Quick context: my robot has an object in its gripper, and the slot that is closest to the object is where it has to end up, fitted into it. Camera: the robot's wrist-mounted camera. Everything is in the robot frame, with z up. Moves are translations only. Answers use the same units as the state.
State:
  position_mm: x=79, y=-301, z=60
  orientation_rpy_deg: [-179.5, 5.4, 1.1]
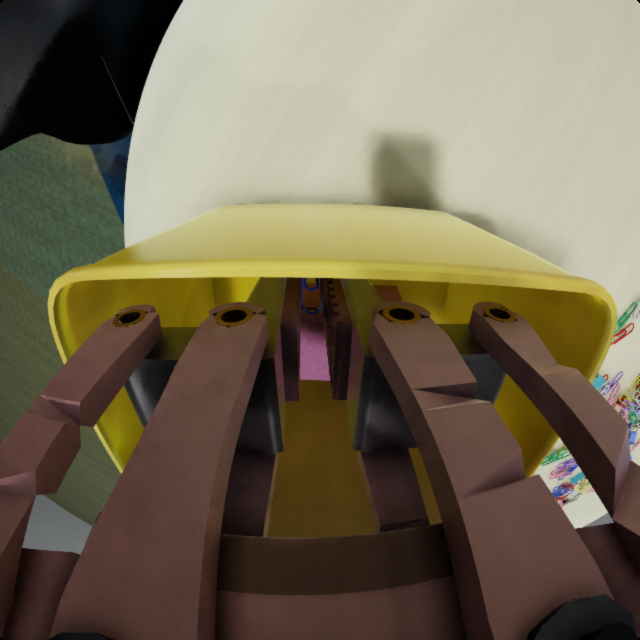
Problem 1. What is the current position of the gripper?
x=79, y=-301, z=60
